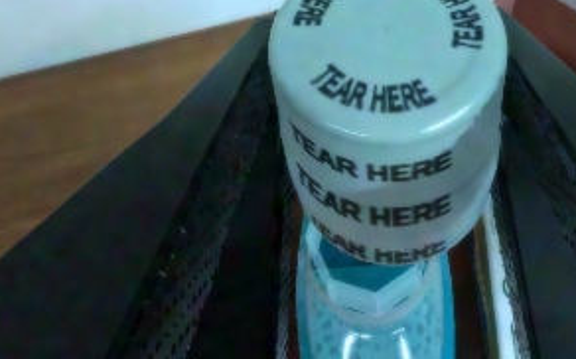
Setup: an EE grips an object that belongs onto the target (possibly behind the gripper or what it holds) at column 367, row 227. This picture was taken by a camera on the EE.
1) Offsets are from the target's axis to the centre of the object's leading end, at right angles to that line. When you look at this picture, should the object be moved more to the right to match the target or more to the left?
left
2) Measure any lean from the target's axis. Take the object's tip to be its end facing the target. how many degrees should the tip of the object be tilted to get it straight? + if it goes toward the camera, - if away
-4.2°
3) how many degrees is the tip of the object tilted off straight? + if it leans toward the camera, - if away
+4.2°
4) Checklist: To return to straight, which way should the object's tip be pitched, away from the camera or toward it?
The tip should be pitched 4.2° away from the camera.
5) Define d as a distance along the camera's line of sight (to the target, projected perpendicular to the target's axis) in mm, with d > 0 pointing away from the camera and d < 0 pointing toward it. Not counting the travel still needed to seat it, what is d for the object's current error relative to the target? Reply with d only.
-3.9
